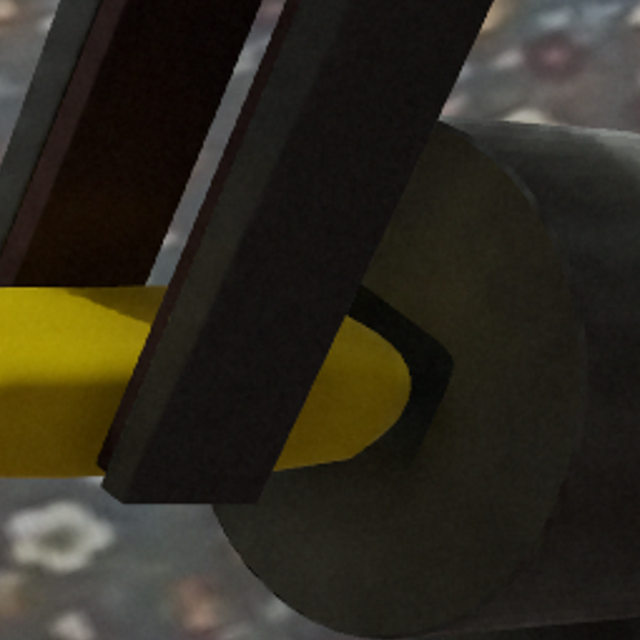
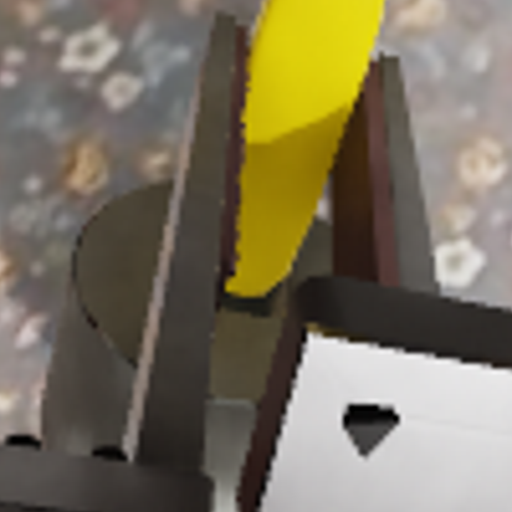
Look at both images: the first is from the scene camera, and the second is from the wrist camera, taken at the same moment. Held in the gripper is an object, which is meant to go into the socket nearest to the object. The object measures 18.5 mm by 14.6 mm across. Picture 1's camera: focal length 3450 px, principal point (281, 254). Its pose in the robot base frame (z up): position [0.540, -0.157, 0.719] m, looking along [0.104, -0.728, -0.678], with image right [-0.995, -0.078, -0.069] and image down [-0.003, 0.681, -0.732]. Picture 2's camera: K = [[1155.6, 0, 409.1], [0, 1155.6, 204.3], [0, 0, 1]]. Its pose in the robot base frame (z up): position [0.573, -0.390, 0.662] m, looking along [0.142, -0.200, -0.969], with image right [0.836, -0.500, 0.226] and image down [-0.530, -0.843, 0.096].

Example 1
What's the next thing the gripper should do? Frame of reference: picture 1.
It's lined up and straight, so push it straight in.
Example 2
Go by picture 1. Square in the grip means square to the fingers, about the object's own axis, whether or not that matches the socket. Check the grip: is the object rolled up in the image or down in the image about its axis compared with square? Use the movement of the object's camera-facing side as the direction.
Down
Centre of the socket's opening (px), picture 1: (372, 374)
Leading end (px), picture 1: (366, 376)
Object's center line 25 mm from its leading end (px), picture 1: (213, 379)
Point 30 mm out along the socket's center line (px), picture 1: (188, 375)
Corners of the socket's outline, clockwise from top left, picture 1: (341, 268), (460, 358), (404, 482), (288, 390)
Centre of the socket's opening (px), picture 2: (235, 280)
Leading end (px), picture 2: (235, 275)
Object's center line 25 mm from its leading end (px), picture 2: (269, 171)
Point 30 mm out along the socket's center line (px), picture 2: (277, 156)
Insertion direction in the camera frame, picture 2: [-0.33, 0.74, 0.59]
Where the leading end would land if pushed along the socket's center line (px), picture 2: (233, 279)
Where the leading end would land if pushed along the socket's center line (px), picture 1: (373, 376)
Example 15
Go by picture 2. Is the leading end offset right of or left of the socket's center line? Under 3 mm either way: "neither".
neither
